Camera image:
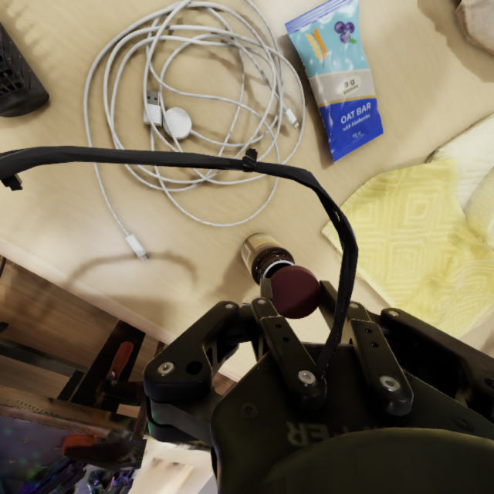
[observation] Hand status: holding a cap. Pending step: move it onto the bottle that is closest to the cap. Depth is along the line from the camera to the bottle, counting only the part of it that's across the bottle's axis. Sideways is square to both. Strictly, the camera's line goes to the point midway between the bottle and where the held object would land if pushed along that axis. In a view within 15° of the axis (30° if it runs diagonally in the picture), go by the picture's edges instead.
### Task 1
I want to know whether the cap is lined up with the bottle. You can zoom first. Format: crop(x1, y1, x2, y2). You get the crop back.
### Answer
crop(230, 230, 340, 340)
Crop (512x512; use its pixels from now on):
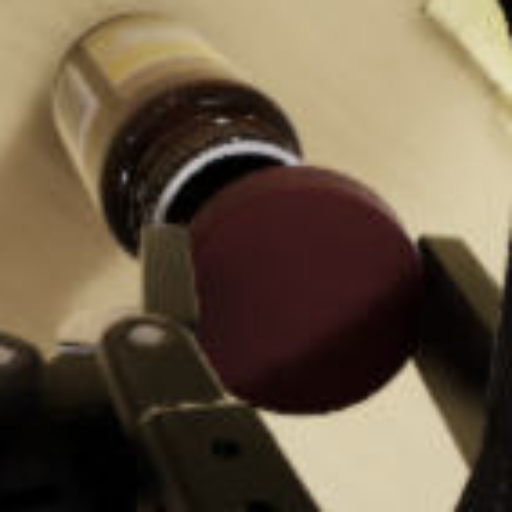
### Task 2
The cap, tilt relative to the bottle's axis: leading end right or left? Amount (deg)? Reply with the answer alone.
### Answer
Right, 8 degrees
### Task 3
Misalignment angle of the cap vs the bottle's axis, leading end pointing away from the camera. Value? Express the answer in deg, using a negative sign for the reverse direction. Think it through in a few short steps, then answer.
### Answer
Leading end at (292, 278)
10 mm back along its center line: (302, 305)
If it were straight, that would be at (317, 309)
The difference has a component of 10.7 px closer to the camera
At about 5.03 px/mm, that's 10.7 / 5.03 = 2.1 mm
Its back end leans asin(2.1 / 10) = 12° that way, so its leading end points farther from the camera
=> 12
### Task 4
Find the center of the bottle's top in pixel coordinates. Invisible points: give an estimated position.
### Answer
(238, 226)
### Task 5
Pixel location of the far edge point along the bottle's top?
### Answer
(285, 284)
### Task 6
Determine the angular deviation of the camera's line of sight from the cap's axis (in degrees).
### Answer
26 degrees
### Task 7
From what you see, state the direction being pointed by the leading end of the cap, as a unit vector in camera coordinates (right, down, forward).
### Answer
[0.05, -0.23, 0.97]
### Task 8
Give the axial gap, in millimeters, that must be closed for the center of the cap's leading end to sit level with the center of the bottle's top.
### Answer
26.6 mm
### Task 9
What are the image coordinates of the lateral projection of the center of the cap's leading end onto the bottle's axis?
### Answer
(292, 294)
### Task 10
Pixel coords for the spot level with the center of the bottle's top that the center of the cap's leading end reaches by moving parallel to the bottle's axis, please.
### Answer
(238, 212)
